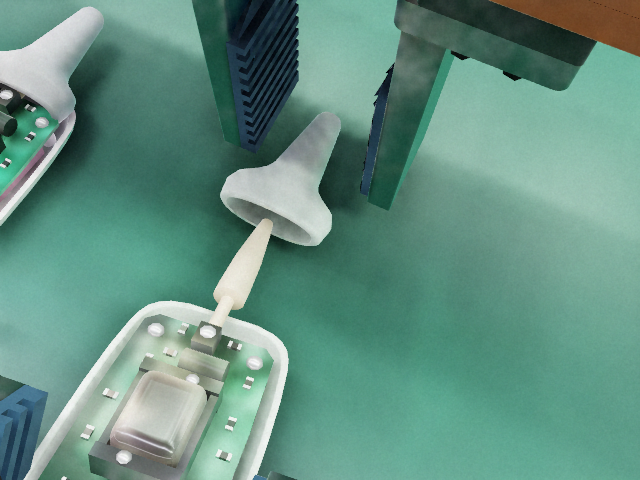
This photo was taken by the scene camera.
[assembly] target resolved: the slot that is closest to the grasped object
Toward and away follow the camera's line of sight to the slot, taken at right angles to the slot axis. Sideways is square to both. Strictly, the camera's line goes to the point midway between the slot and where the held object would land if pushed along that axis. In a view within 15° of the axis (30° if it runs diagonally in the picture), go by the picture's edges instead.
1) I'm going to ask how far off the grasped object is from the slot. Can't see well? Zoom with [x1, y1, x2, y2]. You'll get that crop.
[190, 150, 350, 310]
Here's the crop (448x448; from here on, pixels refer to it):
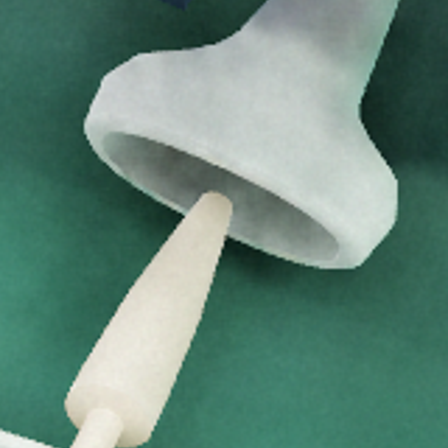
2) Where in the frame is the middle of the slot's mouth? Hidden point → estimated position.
[220, 195]
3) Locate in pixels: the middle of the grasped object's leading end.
[216, 204]
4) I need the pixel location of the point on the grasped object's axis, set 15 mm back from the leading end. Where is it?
[153, 328]
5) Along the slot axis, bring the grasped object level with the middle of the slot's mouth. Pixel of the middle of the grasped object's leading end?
[224, 192]
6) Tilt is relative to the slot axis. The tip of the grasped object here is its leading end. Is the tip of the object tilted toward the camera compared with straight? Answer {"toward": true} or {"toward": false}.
{"toward": false}
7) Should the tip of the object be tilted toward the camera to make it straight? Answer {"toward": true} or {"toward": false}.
{"toward": true}
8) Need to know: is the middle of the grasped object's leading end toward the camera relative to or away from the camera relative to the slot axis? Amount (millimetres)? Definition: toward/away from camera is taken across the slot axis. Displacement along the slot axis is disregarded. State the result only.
1.0 mm toward
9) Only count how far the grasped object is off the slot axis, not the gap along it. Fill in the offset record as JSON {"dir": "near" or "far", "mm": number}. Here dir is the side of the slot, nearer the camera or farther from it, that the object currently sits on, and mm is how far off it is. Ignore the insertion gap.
{"dir": "near", "mm": 1.0}
